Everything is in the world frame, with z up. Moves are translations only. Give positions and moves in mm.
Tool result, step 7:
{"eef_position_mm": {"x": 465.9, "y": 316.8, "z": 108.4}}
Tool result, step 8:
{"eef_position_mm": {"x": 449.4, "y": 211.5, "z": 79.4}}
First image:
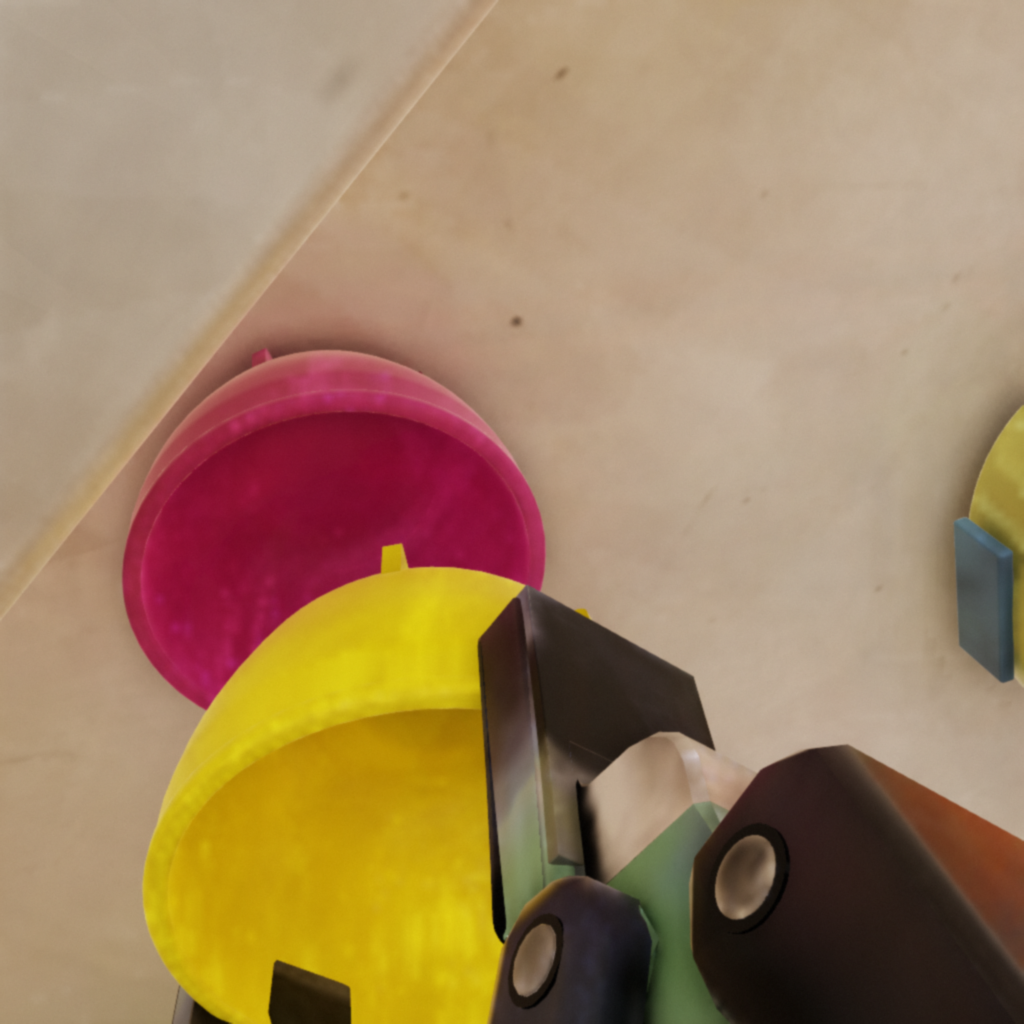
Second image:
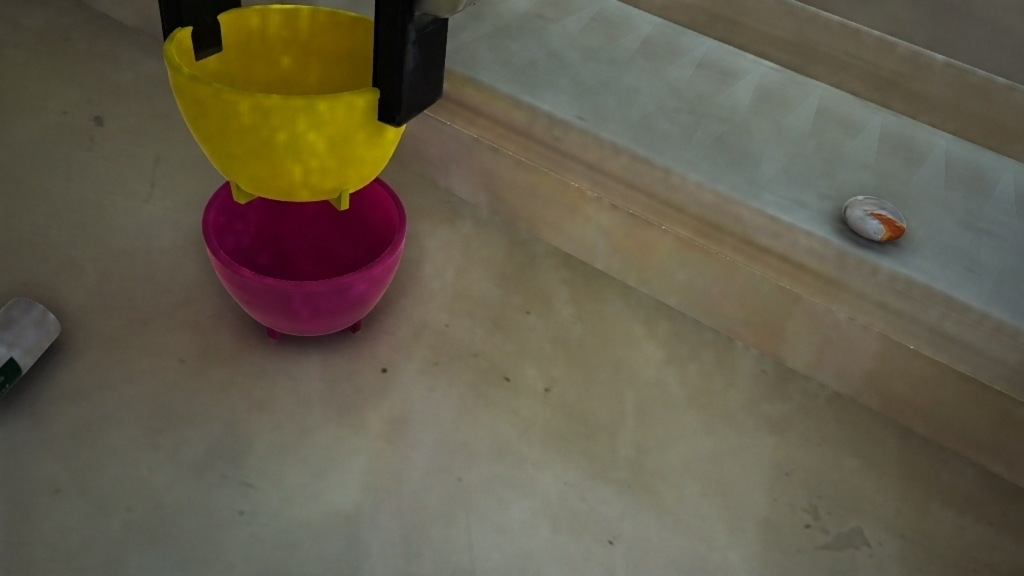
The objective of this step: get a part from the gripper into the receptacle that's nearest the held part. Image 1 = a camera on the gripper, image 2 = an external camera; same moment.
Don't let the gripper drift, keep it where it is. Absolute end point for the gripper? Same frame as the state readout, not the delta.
{"x": 449.4, "y": 211.5, "z": 79.4}
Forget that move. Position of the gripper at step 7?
{"x": 465.9, "y": 316.8, "z": 108.4}
